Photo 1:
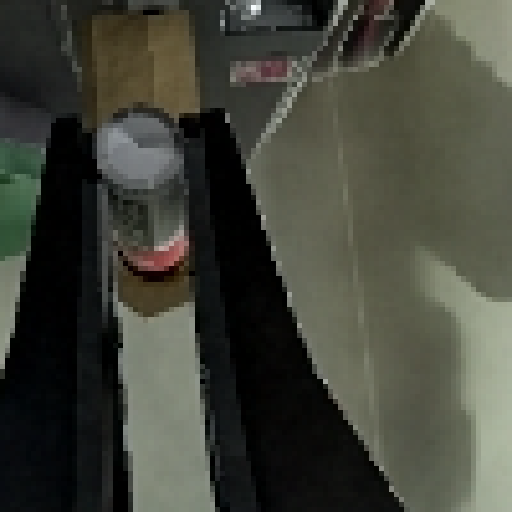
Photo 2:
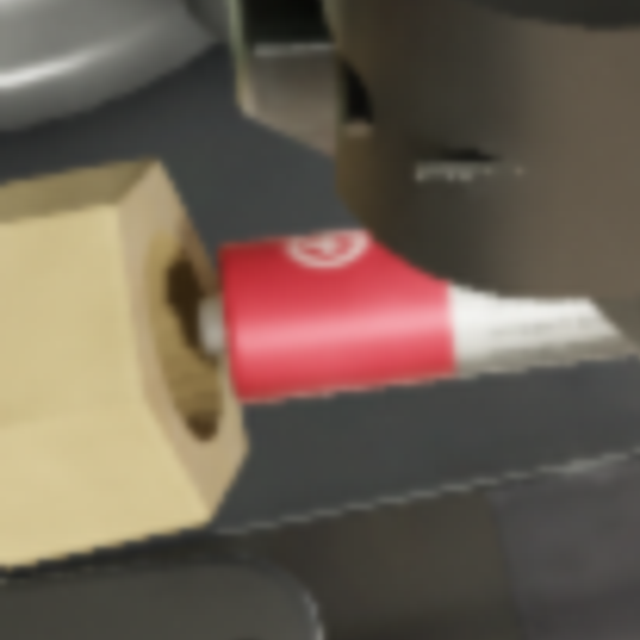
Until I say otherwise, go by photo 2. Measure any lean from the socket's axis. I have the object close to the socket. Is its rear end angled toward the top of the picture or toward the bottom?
Bottom

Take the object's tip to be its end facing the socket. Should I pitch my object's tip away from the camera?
Yes.

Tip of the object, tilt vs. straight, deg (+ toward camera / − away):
12°

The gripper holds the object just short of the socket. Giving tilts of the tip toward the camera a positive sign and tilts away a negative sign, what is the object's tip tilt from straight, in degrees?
+12°
